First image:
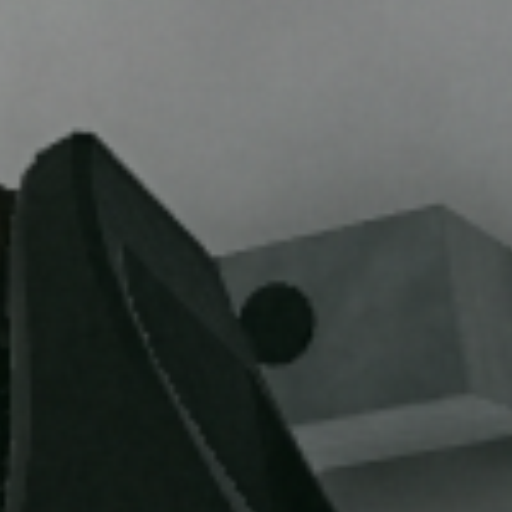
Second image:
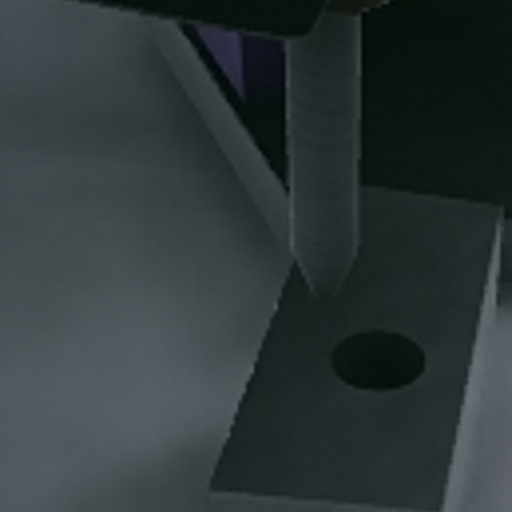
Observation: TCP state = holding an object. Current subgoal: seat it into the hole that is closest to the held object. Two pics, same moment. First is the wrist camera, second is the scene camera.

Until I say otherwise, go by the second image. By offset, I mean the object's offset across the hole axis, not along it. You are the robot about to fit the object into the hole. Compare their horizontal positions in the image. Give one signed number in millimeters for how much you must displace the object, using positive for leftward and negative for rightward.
-5.0 mm

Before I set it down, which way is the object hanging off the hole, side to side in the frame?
Left
